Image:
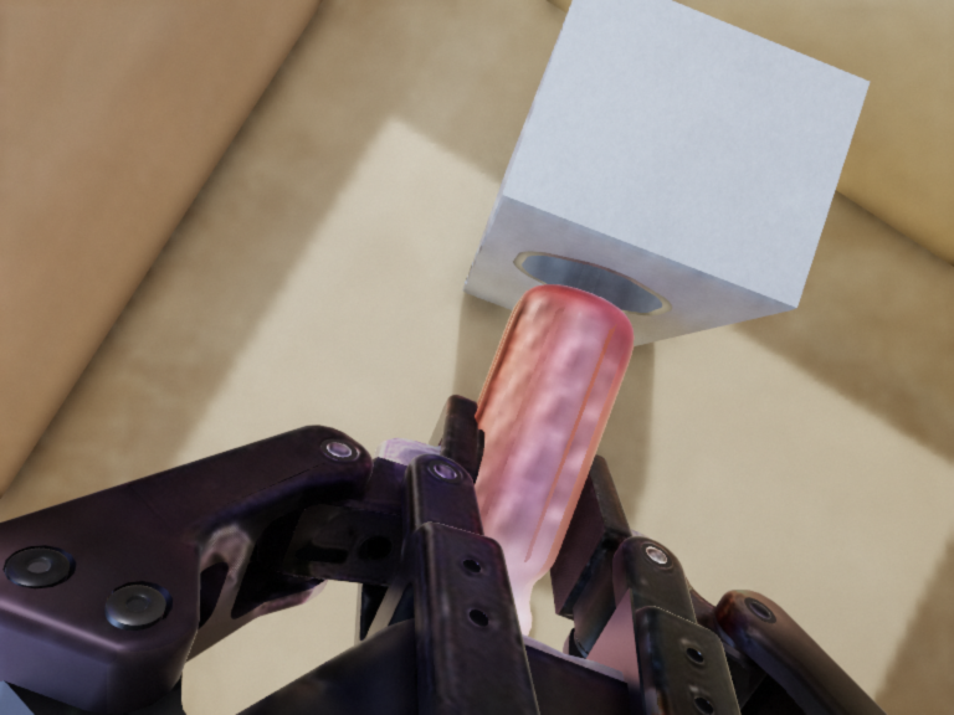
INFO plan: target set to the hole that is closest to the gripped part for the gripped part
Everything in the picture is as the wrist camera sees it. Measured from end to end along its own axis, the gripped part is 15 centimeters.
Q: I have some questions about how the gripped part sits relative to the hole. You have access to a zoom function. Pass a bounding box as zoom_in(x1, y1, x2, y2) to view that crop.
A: zoom_in(390, 120, 880, 610)
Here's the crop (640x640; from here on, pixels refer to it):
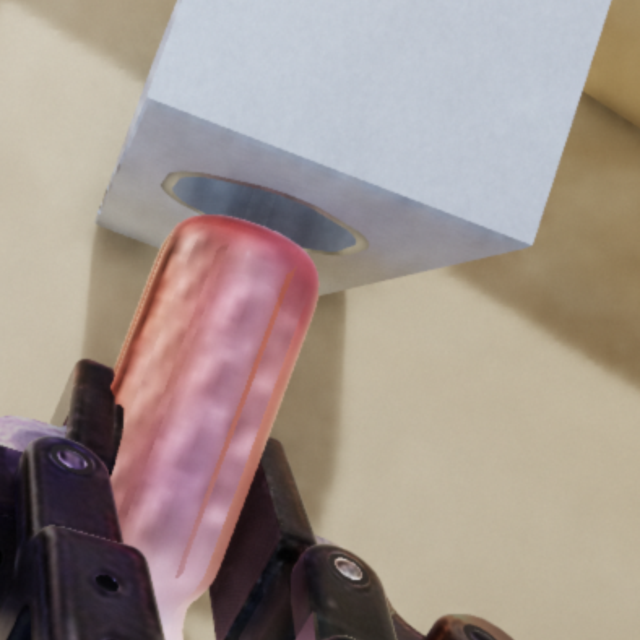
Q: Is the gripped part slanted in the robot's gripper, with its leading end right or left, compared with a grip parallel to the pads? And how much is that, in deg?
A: 1 degree left
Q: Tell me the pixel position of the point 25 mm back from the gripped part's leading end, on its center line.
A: (204, 362)
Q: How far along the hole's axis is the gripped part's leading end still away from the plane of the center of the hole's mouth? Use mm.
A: 3 mm
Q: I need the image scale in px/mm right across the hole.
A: 5.6
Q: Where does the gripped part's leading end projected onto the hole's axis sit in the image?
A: (255, 233)
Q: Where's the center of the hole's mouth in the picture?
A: (261, 216)
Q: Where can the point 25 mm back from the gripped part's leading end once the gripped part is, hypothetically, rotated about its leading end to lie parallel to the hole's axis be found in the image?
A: (207, 363)
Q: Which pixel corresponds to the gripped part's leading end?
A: (254, 228)
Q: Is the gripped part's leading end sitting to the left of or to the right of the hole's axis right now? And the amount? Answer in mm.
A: 0 mm
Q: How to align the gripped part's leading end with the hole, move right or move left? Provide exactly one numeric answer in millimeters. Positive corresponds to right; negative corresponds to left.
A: 0
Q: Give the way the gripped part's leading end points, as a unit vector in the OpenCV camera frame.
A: [0.36, -0.93, 0.07]
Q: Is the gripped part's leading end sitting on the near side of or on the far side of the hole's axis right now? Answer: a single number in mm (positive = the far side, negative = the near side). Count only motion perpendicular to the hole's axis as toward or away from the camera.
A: -4
